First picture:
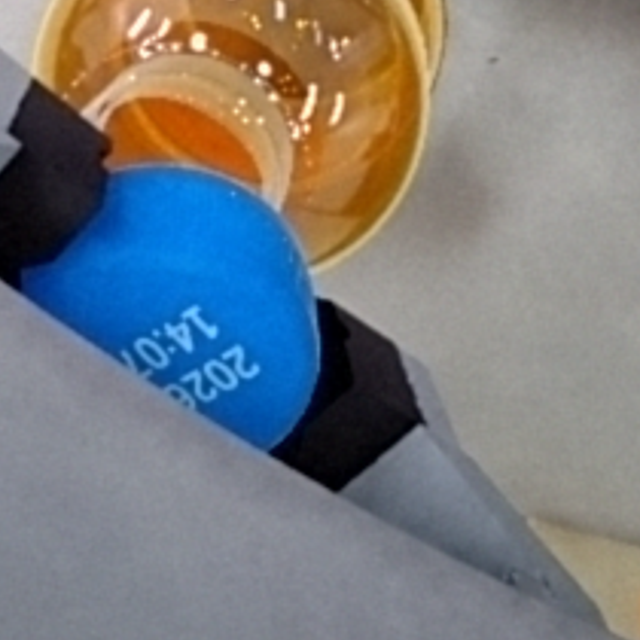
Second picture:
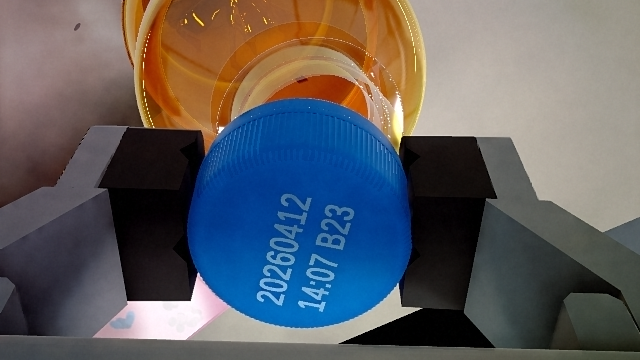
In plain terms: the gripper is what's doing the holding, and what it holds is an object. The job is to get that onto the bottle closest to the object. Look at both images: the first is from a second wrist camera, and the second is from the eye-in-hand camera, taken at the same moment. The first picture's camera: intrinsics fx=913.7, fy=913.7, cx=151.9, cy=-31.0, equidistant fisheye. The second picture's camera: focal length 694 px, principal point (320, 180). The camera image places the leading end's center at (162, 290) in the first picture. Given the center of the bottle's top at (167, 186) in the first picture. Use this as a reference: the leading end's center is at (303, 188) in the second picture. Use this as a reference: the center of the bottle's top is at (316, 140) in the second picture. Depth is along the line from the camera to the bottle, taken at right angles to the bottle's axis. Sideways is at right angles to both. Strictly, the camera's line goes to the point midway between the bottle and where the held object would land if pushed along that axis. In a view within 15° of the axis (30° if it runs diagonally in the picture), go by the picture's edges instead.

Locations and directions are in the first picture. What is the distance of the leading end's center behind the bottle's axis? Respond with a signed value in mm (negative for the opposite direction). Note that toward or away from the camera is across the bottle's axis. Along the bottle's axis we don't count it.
1.1
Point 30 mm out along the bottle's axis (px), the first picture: (72, 321)
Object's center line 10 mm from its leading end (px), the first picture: (158, 352)
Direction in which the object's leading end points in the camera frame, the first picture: [0.04, -0.24, 0.97]
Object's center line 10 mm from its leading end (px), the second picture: (299, 231)
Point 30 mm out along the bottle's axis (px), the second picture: (366, 231)
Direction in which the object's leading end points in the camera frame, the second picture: [0.02, -0.52, 0.85]
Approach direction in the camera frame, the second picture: [-0.21, -0.43, 0.88]
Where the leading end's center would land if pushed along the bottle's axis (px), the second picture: (283, 142)
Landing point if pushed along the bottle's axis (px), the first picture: (202, 218)
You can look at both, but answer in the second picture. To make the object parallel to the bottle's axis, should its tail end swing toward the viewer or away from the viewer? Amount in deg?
0 degrees
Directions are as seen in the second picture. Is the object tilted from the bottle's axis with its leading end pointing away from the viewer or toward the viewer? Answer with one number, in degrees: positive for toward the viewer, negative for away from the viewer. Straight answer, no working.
0
